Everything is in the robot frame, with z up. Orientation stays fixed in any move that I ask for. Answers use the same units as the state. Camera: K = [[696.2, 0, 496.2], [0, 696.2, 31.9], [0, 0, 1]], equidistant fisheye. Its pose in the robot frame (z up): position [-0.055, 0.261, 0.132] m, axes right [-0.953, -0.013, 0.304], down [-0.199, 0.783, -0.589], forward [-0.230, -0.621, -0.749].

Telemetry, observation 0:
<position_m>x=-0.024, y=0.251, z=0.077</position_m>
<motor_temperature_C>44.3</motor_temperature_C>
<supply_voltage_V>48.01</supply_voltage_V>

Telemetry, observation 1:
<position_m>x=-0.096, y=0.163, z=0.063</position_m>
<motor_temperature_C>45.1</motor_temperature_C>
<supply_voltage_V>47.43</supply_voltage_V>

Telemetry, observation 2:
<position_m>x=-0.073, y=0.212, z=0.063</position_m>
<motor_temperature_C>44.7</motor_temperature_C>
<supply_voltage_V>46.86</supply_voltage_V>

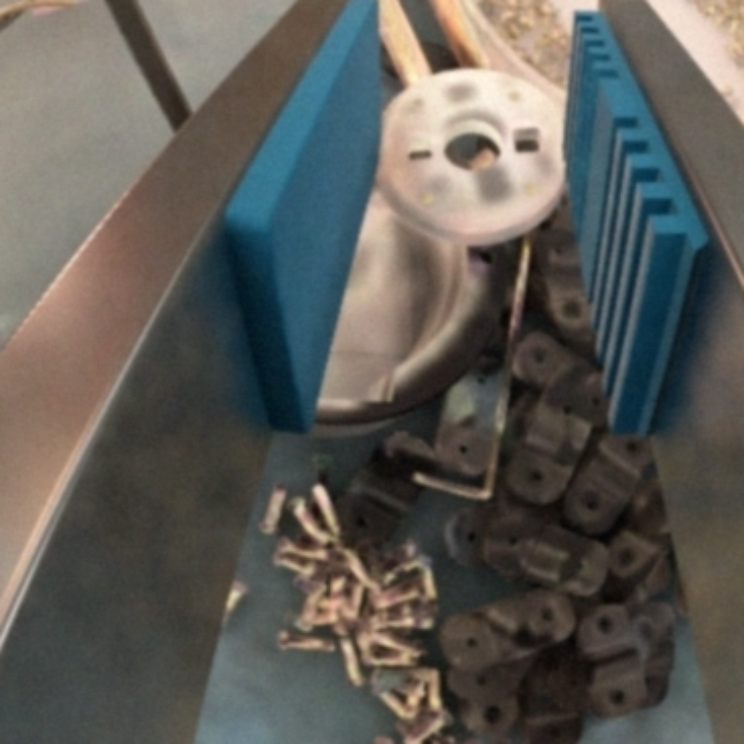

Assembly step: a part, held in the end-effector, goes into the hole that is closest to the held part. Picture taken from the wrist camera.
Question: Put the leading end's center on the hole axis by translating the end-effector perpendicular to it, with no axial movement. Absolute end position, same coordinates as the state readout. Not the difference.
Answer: x=-0.058, y=0.221, z=0.063
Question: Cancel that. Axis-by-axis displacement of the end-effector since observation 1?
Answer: x=0.023, y=0.049, z=0.000
